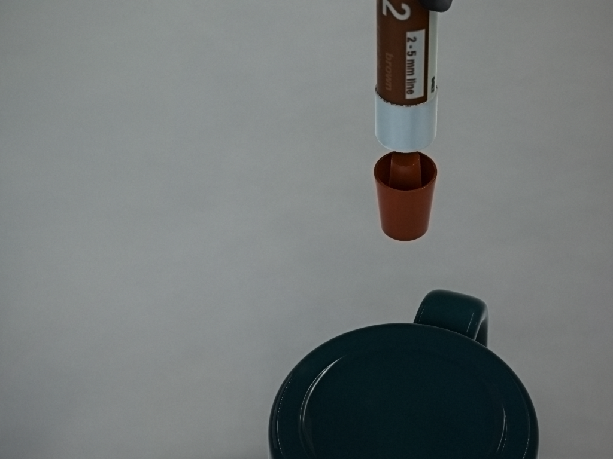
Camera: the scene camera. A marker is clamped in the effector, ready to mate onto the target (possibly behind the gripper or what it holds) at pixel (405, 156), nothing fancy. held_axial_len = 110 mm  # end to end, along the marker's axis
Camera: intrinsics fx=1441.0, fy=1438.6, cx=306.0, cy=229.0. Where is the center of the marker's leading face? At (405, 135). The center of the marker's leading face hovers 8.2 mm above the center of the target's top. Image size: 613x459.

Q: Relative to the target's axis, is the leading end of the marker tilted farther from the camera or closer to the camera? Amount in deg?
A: closer, 4.5°
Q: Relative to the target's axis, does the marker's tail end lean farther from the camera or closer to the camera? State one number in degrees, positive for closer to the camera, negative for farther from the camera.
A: -4.5
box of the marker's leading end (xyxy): [375, 117, 436, 154]
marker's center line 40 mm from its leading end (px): (407, 18)
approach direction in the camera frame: [0.04, 0.71, 0.71]
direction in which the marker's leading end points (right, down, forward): [0.03, 0.76, 0.65]
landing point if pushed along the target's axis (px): (405, 156)
